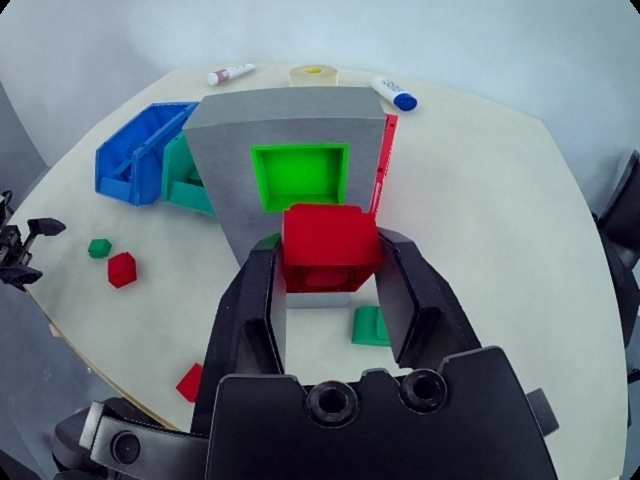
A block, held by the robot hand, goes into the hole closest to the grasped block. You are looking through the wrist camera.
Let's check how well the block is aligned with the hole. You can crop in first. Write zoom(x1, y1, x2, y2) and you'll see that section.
zoom(240, 110, 440, 310)
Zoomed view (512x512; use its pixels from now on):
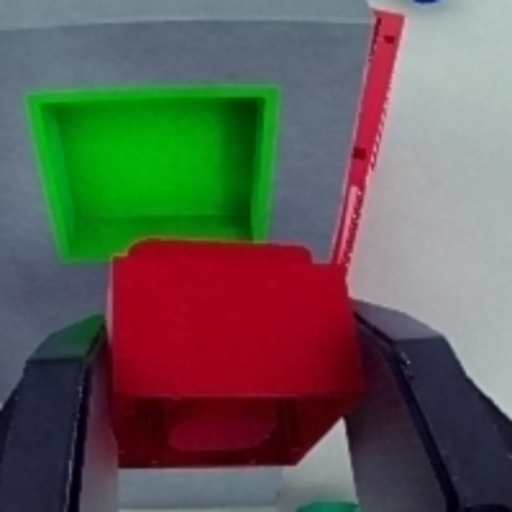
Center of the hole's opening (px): (156, 182)
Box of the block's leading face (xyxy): [116, 235, 318, 331]
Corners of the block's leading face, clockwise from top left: (128, 235), (318, 244), (271, 331), (116, 328)
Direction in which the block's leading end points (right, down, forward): [-0.06, -0.89, 0.46]
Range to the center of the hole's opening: 12.3 cm
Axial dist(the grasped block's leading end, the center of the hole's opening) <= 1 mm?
No
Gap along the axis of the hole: 25 mm
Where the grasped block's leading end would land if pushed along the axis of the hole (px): (205, 178)
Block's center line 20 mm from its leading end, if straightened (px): (212, 404)
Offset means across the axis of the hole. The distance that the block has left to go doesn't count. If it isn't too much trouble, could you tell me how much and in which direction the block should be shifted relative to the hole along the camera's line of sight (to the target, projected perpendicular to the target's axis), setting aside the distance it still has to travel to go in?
1 mm away from the camera
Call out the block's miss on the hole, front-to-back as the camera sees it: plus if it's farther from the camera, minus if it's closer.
-1 mm
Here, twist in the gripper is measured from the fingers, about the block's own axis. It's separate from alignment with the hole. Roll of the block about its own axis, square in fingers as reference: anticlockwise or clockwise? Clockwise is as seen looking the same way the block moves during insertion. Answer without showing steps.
Clockwise
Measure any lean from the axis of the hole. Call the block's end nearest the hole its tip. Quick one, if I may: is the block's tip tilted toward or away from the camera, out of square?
Toward
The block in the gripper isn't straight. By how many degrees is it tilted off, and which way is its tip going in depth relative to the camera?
8.7°, tip toward the camera
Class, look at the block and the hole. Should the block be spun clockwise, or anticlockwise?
anticlockwise
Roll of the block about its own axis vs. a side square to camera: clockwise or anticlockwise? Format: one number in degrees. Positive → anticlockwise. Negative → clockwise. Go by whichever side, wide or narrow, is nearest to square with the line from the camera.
-12.3
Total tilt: 9.1 deg
